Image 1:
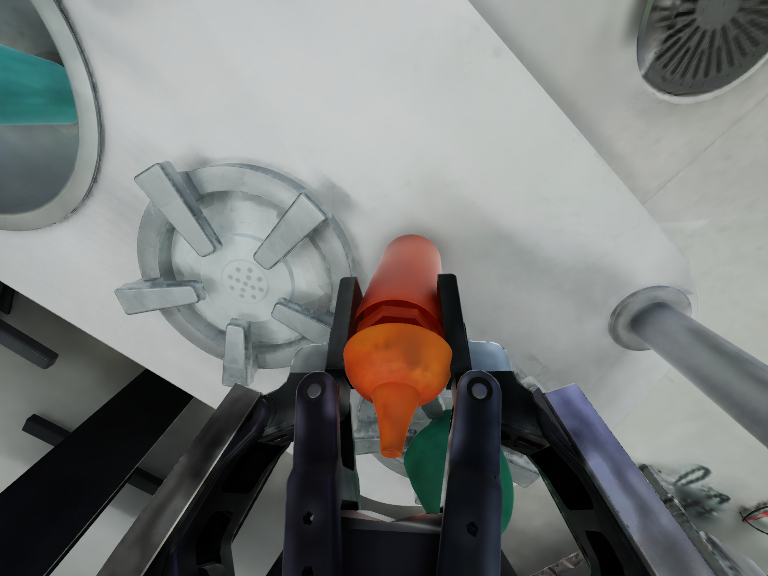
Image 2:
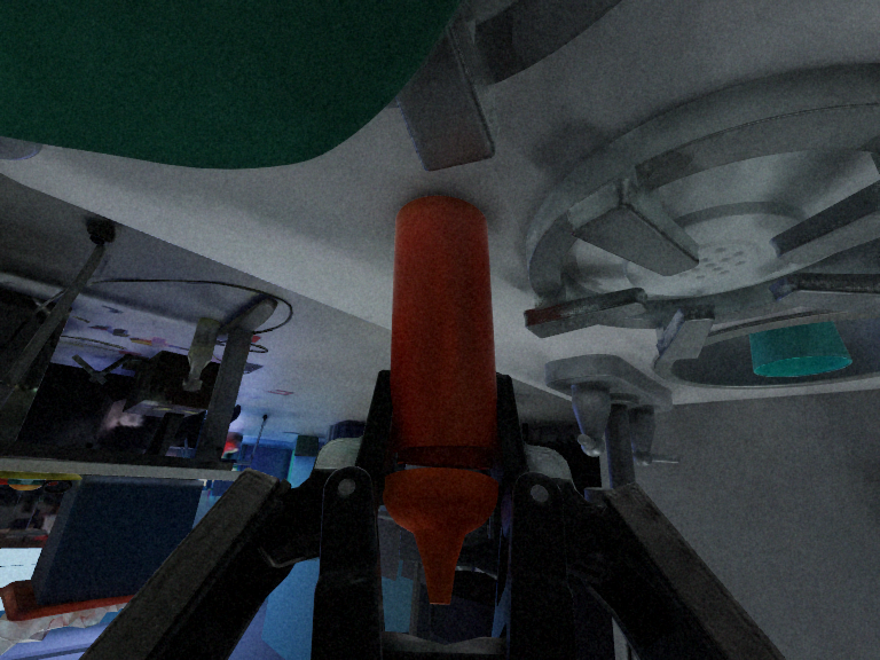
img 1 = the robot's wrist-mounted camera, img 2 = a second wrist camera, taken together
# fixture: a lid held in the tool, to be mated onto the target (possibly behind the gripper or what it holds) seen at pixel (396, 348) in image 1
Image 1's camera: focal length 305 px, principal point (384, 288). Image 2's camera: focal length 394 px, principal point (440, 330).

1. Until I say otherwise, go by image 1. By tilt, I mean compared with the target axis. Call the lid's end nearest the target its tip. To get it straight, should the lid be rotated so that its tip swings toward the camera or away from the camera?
Away from the camera
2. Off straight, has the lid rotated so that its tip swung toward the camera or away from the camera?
Toward the camera
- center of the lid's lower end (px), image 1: (397, 359)
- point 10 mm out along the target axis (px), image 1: (395, 367)
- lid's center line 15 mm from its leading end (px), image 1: (397, 402)
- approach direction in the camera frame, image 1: [0.07, -0.41, 0.91]
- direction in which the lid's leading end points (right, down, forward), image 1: [0.05, -0.64, 0.77]
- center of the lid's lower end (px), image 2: (440, 484)
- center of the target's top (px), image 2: (443, 465)
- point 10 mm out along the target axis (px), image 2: (441, 501)
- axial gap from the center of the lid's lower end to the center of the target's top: 0.0054 m
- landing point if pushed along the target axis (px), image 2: (441, 465)
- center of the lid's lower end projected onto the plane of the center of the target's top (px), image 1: (398, 349)
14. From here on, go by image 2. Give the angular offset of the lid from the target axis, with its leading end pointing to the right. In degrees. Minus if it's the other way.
-1
